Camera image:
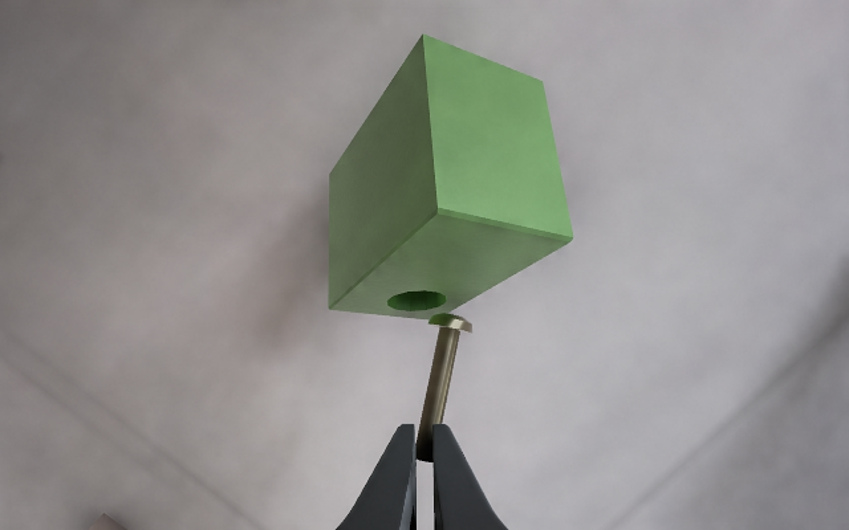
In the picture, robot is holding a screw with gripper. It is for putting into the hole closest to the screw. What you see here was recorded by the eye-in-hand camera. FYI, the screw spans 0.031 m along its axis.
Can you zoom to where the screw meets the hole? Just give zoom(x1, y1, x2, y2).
zoom(350, 260, 570, 480)
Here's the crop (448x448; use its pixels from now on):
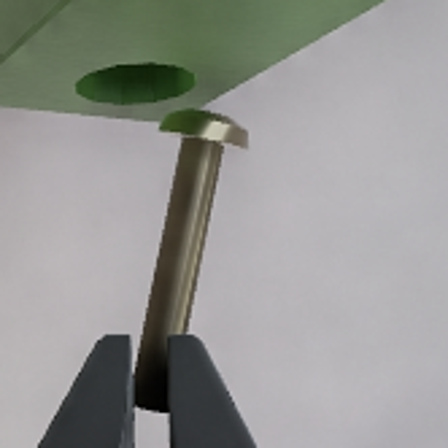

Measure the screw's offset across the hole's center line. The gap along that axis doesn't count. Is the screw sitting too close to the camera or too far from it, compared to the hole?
Too far

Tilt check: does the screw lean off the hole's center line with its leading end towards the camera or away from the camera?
towards

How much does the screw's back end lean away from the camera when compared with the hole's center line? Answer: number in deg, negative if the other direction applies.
13

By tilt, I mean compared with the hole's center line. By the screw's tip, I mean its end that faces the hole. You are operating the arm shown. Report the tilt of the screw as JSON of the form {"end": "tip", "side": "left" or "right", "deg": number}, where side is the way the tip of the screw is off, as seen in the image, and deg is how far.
{"end": "tip", "side": "right", "deg": 16}

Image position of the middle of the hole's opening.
[136, 85]

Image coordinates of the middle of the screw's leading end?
[208, 113]

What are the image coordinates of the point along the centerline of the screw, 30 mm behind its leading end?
[151, 396]

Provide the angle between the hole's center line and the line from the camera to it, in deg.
71 degrees

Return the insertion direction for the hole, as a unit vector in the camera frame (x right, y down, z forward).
[-0.06, -0.92, 0.39]

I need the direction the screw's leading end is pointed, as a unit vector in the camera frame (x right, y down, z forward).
[0.21, -0.96, 0.17]

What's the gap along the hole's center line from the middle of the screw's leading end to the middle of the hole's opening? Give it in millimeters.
2.9 mm

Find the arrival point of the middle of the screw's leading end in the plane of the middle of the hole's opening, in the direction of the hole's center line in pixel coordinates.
[206, 88]
